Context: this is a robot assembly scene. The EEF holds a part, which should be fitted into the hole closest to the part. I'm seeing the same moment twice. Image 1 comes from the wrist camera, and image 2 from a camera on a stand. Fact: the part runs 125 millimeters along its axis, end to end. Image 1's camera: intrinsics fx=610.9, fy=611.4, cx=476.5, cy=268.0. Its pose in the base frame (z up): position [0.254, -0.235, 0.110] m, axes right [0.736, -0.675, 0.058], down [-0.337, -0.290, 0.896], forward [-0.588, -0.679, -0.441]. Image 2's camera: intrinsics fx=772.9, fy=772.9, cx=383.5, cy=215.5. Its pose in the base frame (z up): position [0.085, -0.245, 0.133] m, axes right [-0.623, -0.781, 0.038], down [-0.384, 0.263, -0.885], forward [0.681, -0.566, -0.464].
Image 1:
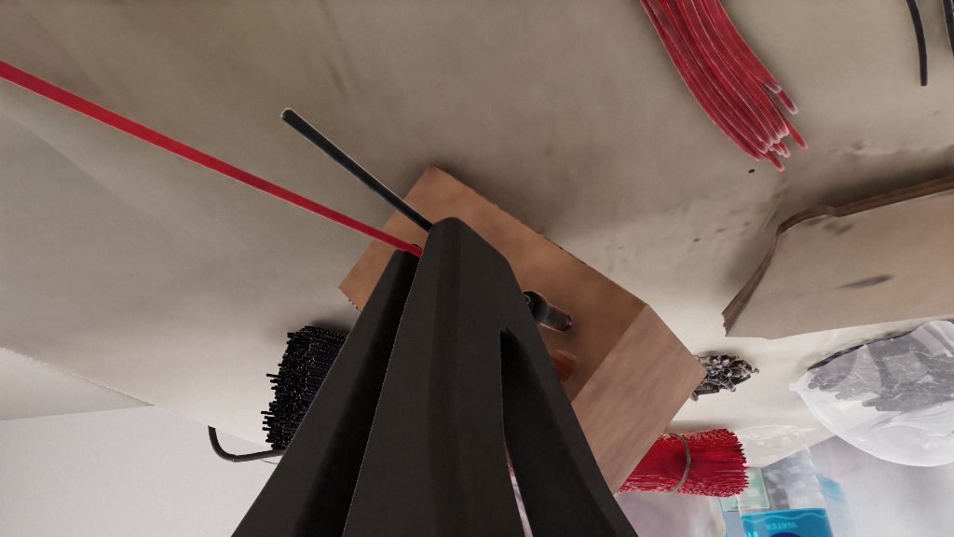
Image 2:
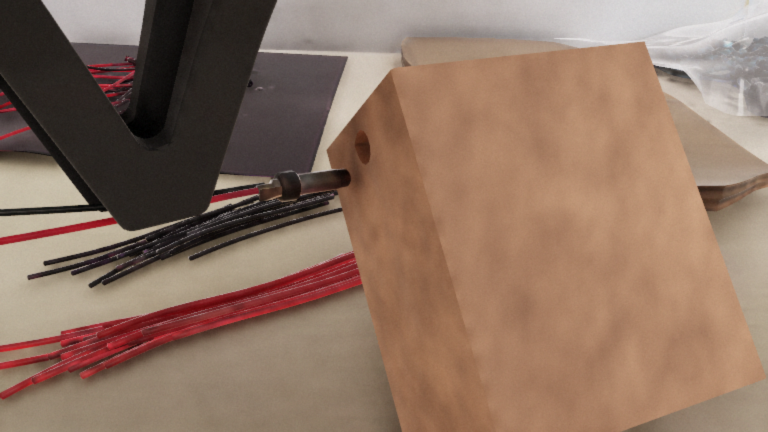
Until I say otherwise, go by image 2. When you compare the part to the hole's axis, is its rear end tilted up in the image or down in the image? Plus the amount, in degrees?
up, 1 degree

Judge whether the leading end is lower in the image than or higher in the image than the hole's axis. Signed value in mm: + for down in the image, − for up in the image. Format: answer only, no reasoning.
5.3

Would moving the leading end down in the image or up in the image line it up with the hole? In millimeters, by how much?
up, 5.3 mm

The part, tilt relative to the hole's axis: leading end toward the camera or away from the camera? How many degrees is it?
away, 6 degrees

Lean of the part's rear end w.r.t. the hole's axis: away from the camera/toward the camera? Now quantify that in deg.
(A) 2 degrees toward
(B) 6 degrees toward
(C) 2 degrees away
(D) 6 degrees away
B

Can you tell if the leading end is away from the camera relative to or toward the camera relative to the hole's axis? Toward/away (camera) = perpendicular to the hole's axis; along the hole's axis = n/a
away

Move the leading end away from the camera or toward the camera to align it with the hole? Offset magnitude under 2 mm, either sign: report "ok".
toward
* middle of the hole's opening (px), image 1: [558, 366]
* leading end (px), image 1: [565, 323]
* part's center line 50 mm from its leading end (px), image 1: [384, 236]
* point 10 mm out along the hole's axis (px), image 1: [536, 352]
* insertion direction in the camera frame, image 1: [0.50, 0.36, 0.79]
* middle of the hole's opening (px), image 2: [362, 146]
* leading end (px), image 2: [348, 177]
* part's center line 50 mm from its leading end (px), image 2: [78, 217]
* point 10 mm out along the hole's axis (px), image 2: [312, 154]
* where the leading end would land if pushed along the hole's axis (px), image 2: [355, 176]
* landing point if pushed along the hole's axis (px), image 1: [568, 325]

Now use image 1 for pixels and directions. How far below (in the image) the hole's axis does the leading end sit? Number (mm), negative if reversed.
-7.5

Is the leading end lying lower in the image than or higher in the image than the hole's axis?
higher
